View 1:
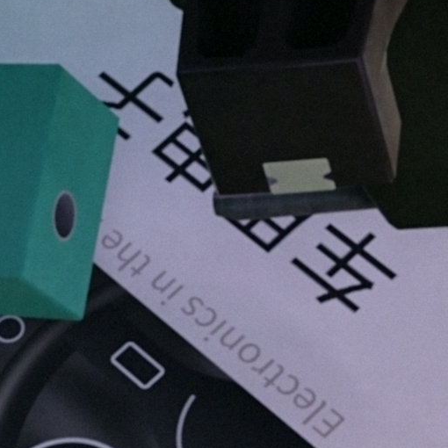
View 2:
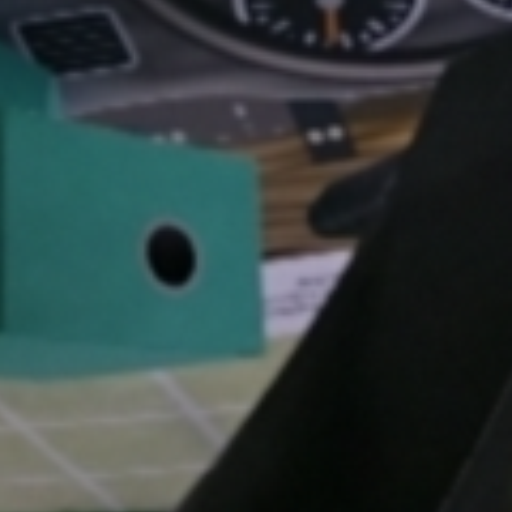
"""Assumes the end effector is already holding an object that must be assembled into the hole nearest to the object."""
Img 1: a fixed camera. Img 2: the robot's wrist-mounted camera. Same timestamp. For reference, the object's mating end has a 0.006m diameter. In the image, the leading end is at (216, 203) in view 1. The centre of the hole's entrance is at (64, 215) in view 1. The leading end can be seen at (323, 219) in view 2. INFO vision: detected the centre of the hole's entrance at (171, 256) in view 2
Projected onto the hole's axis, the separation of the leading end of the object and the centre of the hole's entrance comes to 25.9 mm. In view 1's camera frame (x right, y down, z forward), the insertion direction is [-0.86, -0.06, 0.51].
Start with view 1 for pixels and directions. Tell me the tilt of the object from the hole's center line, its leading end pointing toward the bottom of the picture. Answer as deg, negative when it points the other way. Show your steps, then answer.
Leading end at (216, 203)
10 mm back along its center line: (279, 197)
If it were straight, that would be at (276, 205)
The difference has a component of 8.0 px toward the top of the picture
At about 6.54 px/mm, that's 8.0 / 6.54 = 1.2 mm
Its tail end leans asin(1.2 / 10) = 7° that way, so its leading end points toward the bottom of the picture
=> +7

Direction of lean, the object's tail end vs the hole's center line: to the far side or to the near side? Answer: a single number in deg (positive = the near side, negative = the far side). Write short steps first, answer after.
If it were straight, the object would be seen about 67° from end-on
It's seen about 75° from end-on
Its tail end leans 75 - 67 = 8° to the far side, so its leading end points to the near side
=> -8
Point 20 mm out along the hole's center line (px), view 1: (179, 220)
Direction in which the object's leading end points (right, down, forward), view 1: [-0.92, 0.07, 0.40]
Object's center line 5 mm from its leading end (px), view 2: (355, 205)
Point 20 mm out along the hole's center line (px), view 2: (301, 227)
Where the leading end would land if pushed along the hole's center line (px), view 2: (150, 257)
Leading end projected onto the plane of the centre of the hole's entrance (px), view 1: (66, 197)

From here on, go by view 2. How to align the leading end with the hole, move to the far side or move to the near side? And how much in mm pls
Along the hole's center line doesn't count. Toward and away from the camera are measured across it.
2.9 mm to the far side

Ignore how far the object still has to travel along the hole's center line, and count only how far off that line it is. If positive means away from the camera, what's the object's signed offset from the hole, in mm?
-2.9 mm
